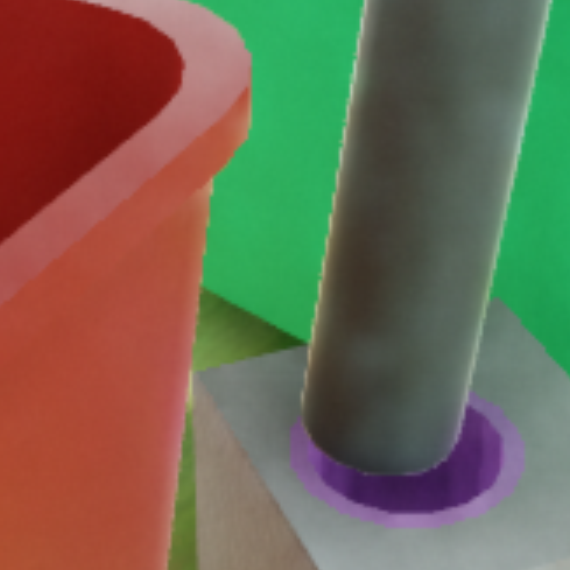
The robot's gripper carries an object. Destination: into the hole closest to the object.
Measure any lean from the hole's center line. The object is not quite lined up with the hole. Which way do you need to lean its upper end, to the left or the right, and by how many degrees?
To the left, 7°
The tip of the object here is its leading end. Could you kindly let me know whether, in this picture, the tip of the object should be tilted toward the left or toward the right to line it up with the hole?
The tip should be tilted toward the right.
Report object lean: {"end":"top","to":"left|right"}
{"end":"top","to":"right"}
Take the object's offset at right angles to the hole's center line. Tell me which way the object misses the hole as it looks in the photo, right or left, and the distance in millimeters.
Left, 2.9 millimeters
